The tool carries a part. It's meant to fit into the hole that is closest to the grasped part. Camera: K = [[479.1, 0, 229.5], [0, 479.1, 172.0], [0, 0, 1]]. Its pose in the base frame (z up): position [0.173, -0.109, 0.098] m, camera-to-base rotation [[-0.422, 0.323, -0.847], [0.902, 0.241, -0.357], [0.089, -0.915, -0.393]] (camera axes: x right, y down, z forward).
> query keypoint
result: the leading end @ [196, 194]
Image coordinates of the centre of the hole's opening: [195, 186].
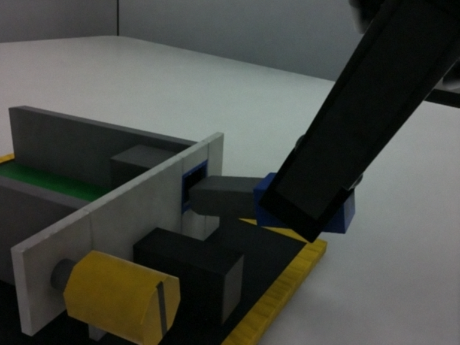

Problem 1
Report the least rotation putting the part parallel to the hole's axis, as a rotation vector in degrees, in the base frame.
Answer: [-11, 0, 0]
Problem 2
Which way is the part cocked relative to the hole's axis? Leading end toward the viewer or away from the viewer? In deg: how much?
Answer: Away, 5 degrees
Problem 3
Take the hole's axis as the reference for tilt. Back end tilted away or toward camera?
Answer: toward
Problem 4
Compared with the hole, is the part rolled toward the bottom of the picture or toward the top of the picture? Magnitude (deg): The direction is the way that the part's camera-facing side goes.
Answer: Down, 1 degree
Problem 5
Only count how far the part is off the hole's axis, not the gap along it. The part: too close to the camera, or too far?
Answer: Too close
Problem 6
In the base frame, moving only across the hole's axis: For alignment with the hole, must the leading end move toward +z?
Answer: Yes
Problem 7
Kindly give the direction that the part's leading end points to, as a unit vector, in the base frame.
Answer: [0.00, -0.98, -0.22]
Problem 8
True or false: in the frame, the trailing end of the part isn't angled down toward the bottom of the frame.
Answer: True
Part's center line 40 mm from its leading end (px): [318, 202]
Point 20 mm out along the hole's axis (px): [251, 200]
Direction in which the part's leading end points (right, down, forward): [-0.90, -0.04, 0.43]
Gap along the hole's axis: 2.4 mm
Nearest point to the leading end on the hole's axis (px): [201, 188]
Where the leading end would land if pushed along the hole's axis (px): [190, 192]
